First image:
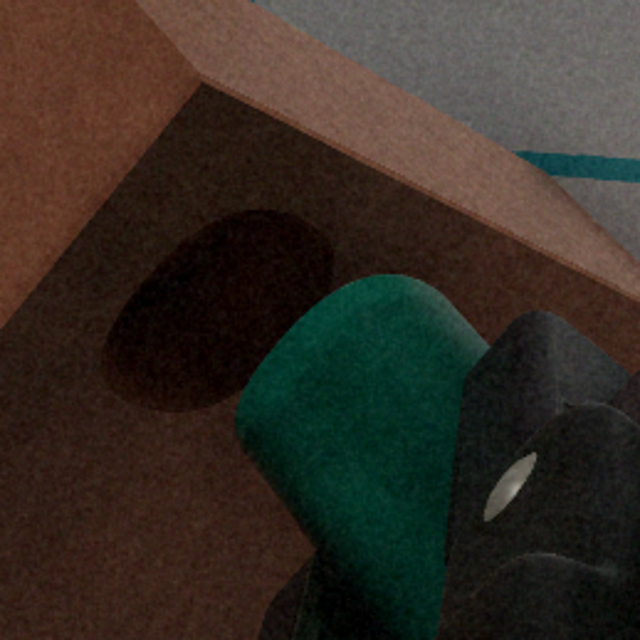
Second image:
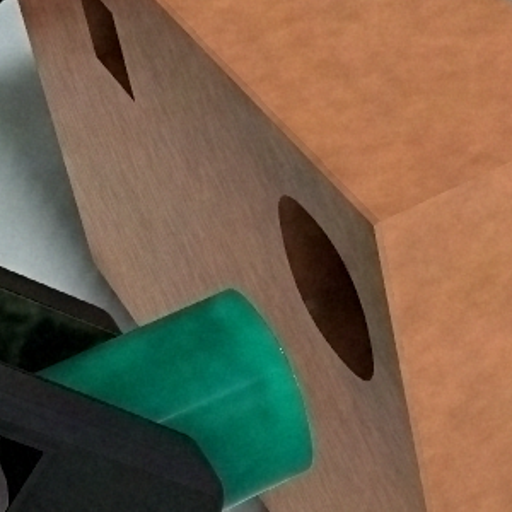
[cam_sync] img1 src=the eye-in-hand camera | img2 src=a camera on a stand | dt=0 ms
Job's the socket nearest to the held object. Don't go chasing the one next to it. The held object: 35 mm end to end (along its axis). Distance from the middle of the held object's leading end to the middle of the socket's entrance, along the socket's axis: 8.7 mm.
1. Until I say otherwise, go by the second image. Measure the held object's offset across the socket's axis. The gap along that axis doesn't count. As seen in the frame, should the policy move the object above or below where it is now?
Above
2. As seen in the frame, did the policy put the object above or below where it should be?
Below
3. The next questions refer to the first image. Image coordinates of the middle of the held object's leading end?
(344, 371)
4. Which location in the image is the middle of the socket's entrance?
(221, 313)
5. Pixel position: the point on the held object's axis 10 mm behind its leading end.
(417, 460)
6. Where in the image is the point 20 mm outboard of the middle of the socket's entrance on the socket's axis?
(365, 494)
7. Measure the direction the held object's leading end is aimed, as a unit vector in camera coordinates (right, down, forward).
[-0.57, -0.53, 0.63]
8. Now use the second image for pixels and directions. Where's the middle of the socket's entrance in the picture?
(324, 287)
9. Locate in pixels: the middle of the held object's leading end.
(270, 377)
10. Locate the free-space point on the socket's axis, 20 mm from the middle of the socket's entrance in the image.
(146, 370)
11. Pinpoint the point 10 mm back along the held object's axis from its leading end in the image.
(180, 418)
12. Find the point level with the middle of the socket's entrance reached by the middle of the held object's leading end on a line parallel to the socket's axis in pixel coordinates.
(346, 341)
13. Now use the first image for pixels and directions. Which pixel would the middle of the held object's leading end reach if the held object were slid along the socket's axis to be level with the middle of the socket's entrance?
(284, 298)
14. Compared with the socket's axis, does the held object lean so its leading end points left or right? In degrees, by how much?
right, 0.5°
